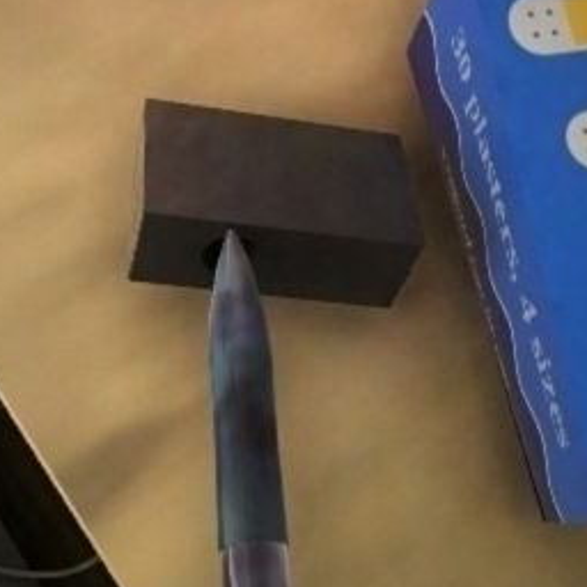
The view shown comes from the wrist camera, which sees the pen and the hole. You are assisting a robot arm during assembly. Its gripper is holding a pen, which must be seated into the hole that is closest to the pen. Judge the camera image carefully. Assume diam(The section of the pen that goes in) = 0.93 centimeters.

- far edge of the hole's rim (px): (232, 275)
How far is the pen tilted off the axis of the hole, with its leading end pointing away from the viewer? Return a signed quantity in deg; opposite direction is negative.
-14
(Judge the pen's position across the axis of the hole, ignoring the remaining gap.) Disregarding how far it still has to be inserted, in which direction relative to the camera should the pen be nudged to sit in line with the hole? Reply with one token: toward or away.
away
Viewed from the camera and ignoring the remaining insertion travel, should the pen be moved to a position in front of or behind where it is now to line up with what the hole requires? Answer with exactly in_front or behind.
behind
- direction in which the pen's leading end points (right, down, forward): [-0.07, -0.89, 0.46]
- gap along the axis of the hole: 0.8 mm
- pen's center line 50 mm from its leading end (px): (253, 544)
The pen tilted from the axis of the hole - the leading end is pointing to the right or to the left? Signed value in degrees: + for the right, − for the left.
0
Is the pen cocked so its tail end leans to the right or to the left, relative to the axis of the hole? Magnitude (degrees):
0°
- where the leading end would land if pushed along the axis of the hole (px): (230, 228)
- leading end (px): (231, 231)
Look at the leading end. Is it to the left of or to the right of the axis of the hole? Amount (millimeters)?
right, 0.3 mm
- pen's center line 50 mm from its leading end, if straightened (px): (249, 514)
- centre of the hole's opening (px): (230, 256)
